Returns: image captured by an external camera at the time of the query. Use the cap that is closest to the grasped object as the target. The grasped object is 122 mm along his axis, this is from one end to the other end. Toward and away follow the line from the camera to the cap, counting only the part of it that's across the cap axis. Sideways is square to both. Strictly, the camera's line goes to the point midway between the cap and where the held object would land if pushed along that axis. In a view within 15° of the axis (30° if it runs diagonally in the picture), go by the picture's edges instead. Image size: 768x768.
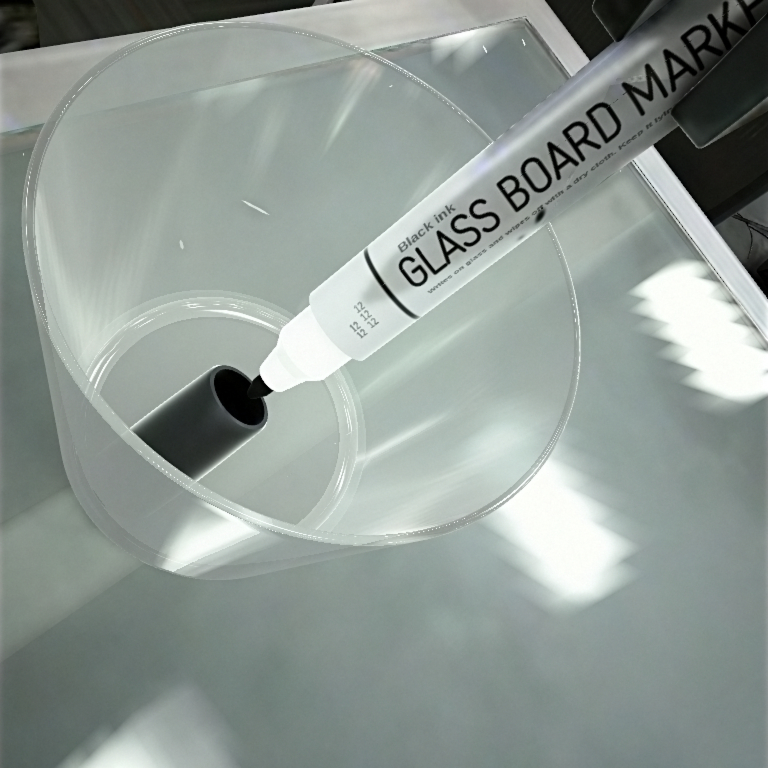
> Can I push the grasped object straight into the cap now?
Yes. It's lined up and straight, so guide it straight in.

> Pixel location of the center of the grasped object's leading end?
(249, 396)

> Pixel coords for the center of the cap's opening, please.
(240, 396)

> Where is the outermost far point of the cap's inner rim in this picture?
(253, 386)

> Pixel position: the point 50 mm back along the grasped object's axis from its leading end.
(450, 237)

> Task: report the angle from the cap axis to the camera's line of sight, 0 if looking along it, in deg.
58°

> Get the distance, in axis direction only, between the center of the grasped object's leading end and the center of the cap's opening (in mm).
2.8 mm

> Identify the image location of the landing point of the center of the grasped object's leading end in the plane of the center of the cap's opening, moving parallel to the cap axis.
(239, 403)
